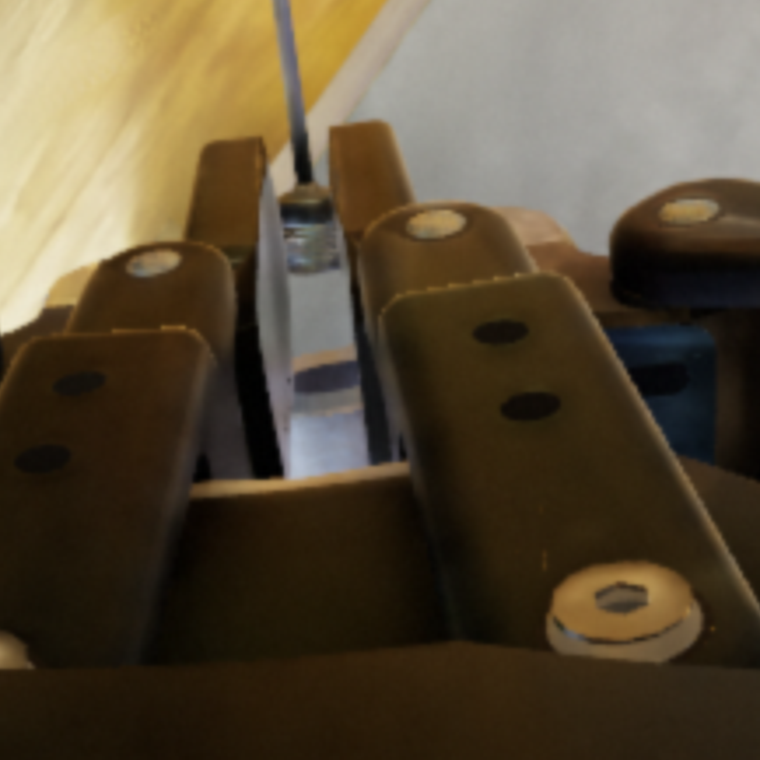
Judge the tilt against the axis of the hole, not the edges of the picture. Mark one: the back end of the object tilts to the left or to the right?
right
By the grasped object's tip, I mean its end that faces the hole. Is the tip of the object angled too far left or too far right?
Too far left
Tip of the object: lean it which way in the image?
Right
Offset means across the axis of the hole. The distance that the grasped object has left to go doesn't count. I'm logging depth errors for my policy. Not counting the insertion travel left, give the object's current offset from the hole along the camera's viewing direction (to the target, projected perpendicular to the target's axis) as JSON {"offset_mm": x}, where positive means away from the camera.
{"offset_mm": 5.4}
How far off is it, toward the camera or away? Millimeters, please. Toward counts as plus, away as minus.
-5.4 mm
